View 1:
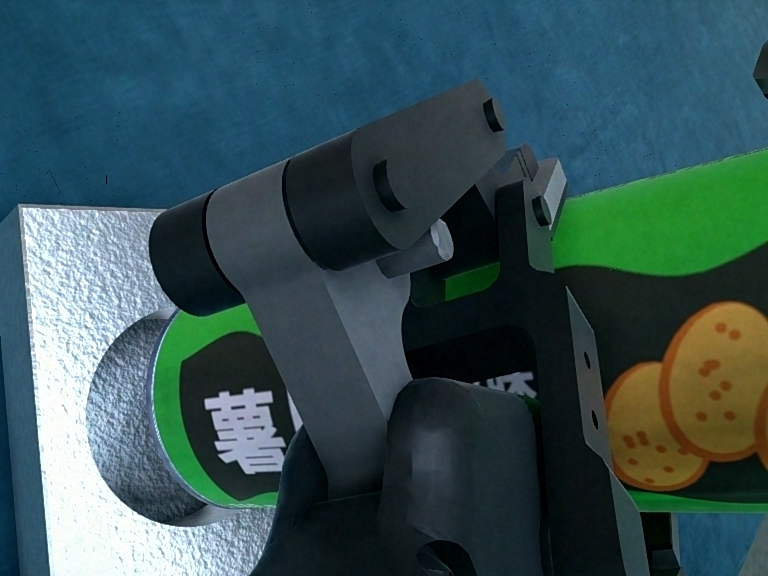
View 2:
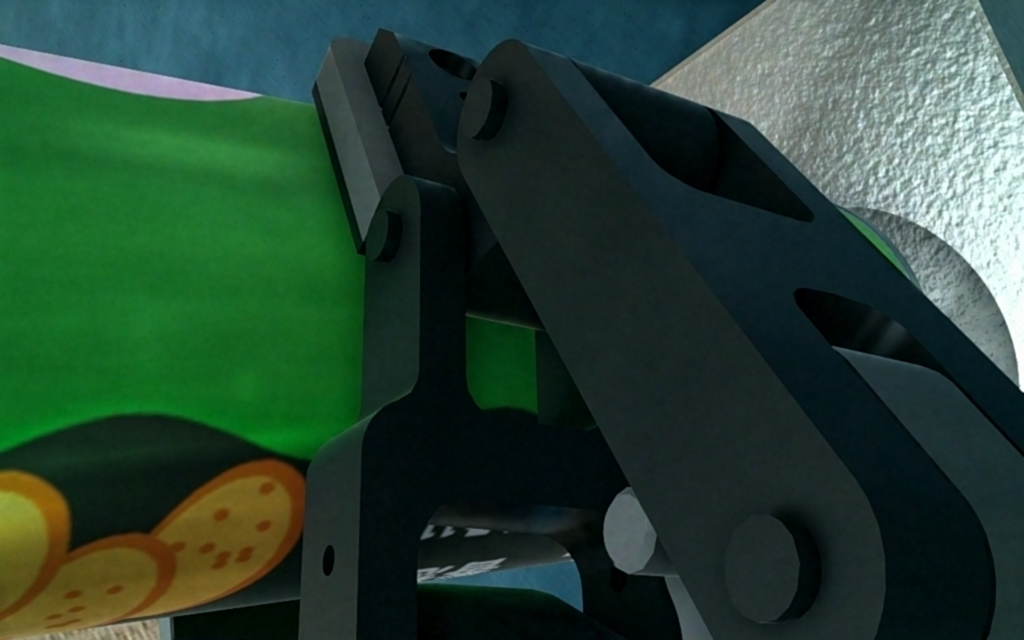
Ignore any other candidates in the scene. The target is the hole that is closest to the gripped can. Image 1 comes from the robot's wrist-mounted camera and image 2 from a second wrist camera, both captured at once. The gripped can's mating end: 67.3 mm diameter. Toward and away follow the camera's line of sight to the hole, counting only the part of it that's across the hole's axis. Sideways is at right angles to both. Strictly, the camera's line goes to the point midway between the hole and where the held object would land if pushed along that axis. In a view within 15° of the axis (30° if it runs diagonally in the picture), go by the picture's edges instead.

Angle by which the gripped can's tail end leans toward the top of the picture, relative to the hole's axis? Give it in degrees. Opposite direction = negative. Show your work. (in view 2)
Leading end at (781, 362)
50 mm back along its center line: (606, 358)
If it were straight, that would be at (620, 423)
The difference has a component of 66.3 px toward the top of the picture
At about 5.81 px/mm, that's 66.3 / 5.81 = 11.4 mm
Its tail end leans asin(11.4 / 50) = 13° that way, so its leading end points toward the bottom of the picture
Answer: 13
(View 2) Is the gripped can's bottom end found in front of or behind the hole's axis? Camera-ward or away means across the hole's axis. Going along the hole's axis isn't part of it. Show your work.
View 2: leading end at (781, 362), hole at (850, 370)
View 1: leading end at (240, 394), hole at (197, 412)
Let g be the gap along the axis, d the offset away from view 2's camera, and s the offset downward in view 2
s ≈ -6.7 mm
In view 2 it looks 11.7 mm out along the axis: 0.53 g + 0.84 d + 0.02 s = 11.7
In view 1 it looks -3.6 mm across the axis (down is positive): -1.0 d + 0.01 s = -3.6
Solving: g = 16.7 mm, d = 3.5 mm
Answer: behind
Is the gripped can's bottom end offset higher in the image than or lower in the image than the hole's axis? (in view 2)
higher
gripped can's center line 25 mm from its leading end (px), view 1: (299, 386)
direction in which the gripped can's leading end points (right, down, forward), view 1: [-0.79, 0.17, 0.59]
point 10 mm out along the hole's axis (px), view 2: (825, 380)
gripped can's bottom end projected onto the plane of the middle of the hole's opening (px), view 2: (824, 346)
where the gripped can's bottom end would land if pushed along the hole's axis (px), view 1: (215, 398)
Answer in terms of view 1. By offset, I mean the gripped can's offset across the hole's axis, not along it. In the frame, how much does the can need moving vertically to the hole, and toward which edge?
3.5 mm, toward the bottom edge
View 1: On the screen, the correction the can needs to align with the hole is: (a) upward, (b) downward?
(b) downward
